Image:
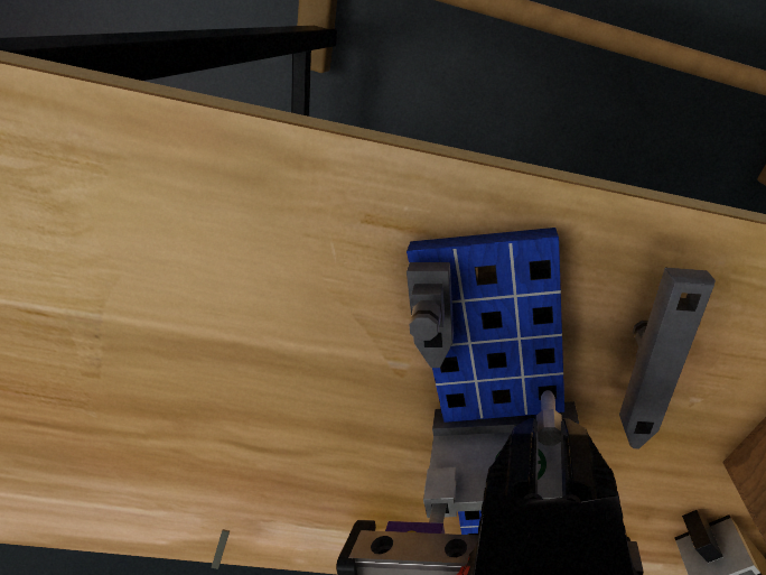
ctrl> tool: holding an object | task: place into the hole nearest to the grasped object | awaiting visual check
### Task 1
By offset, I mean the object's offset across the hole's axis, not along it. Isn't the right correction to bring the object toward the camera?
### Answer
No
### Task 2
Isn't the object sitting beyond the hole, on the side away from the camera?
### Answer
No
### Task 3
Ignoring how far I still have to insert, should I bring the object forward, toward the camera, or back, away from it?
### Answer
I should bring it back.
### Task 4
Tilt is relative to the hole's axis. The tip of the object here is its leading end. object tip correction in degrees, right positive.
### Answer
-4
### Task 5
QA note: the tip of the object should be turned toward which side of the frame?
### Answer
Left
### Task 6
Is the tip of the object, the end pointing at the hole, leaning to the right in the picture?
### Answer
Yes
